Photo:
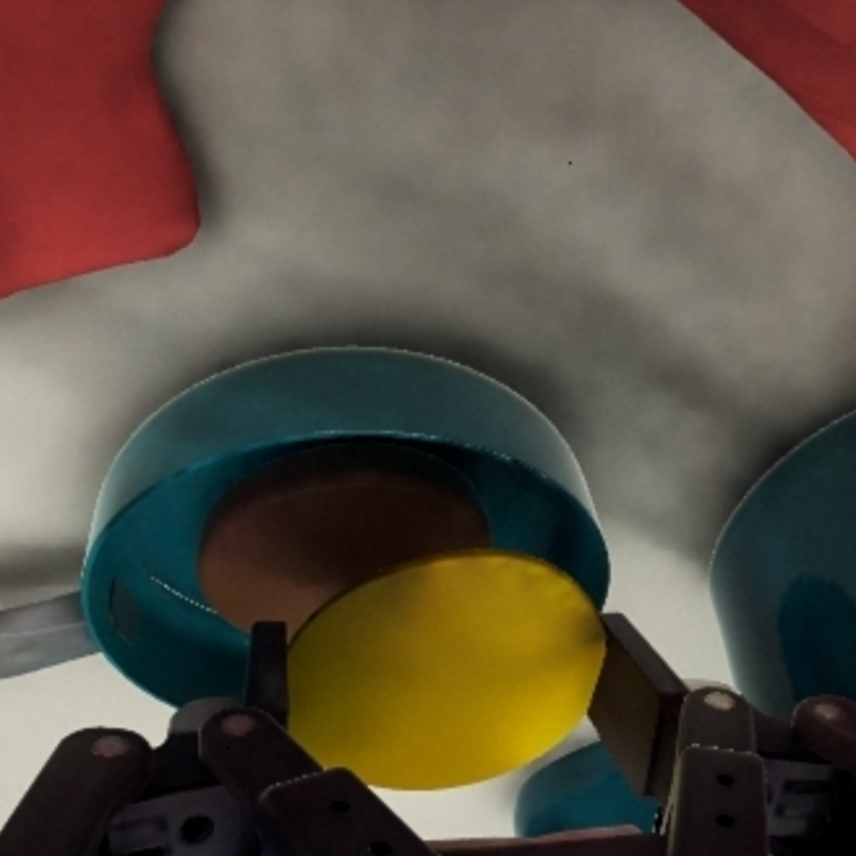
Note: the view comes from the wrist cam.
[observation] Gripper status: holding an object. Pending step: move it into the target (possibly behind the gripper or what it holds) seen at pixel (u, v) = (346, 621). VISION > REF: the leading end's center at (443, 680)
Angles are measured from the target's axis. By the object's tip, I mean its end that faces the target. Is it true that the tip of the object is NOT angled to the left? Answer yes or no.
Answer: no
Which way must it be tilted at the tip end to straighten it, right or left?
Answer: right
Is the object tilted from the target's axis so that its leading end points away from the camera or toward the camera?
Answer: away
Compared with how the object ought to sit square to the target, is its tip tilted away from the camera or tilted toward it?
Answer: Away from the camera
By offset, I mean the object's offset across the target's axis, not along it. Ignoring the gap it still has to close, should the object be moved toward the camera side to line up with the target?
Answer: No
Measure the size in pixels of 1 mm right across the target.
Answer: 4.7
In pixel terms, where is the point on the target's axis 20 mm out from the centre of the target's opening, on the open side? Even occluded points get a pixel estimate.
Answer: (351, 705)
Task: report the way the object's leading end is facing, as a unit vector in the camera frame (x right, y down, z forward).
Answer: [0.00, -0.61, 0.79]
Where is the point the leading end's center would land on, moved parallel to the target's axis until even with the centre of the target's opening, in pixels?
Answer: (434, 603)
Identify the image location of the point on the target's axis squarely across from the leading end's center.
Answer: (351, 698)
